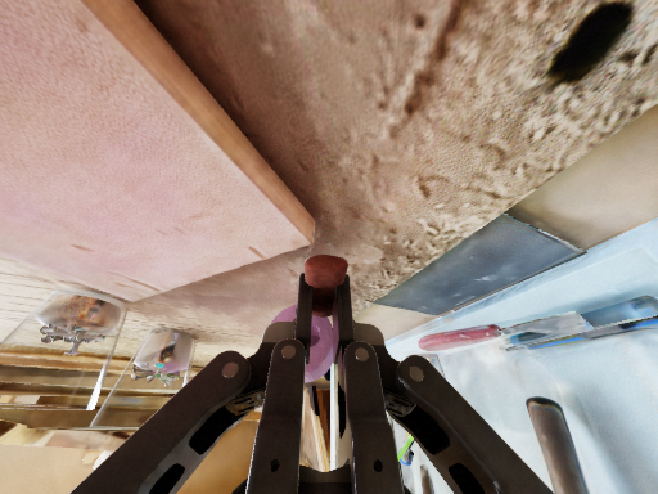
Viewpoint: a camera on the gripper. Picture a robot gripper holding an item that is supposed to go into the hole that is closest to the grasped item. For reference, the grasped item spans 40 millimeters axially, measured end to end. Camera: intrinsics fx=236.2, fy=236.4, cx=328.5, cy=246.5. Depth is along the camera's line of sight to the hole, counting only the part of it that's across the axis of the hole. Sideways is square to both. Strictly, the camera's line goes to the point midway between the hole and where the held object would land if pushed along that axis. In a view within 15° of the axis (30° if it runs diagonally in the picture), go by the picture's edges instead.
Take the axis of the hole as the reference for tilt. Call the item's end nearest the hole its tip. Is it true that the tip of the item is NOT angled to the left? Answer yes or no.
no
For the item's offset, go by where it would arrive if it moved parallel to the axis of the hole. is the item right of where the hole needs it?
yes
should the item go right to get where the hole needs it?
no
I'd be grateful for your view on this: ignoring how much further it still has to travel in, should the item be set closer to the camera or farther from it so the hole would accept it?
closer
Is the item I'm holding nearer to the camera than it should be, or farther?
It's farther than it should be.
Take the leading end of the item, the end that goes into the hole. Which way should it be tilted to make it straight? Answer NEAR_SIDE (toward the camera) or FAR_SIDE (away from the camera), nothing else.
FAR_SIDE
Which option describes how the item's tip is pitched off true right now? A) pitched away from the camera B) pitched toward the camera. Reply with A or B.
B
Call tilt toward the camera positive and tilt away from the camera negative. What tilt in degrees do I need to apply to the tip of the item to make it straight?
-4°
